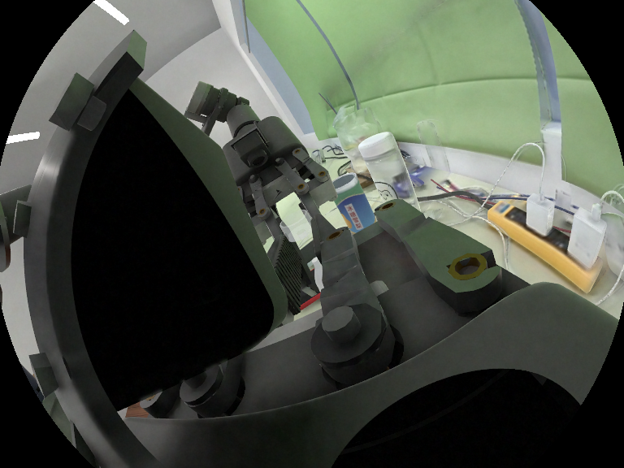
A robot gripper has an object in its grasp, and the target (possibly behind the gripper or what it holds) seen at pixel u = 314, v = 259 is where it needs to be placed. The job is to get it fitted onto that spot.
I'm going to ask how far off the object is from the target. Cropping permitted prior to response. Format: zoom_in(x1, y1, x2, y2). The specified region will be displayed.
zoom_in(260, 180, 360, 280)
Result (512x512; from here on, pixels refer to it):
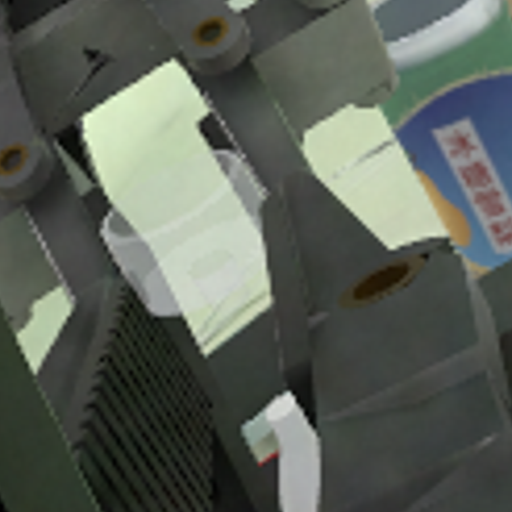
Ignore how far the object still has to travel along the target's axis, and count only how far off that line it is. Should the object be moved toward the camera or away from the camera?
toward the camera
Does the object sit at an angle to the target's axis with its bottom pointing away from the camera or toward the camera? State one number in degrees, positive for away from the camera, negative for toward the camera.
+1.2
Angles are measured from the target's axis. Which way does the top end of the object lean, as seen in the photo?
Right
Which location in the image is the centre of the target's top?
[280, 407]
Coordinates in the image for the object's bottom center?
[231, 301]
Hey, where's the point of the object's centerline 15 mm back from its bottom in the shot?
[176, 206]
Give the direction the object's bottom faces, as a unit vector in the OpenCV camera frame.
[0.43, 0.78, 0.46]
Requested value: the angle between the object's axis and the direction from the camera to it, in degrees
62.6°
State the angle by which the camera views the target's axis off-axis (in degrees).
57.9°
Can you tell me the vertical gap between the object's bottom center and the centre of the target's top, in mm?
13.4 mm
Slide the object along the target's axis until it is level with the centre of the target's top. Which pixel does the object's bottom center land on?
[282, 375]
